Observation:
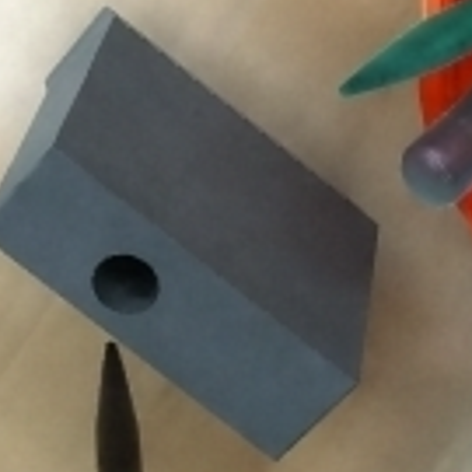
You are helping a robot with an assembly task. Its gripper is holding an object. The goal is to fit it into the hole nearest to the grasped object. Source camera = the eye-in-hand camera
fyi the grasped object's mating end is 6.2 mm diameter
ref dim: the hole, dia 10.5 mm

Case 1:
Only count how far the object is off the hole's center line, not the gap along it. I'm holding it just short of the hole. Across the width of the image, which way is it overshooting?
To the right.
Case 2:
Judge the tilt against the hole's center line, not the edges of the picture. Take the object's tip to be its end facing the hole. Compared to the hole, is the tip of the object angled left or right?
Left.
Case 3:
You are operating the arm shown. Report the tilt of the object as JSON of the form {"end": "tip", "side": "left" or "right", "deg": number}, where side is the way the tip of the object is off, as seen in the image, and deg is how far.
{"end": "tip", "side": "left", "deg": 13}
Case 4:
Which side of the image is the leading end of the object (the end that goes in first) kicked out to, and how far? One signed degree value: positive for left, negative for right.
13°
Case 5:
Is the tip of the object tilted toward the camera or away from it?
away
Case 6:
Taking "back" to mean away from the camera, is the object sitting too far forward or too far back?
too far back
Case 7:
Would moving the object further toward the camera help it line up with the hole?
Yes
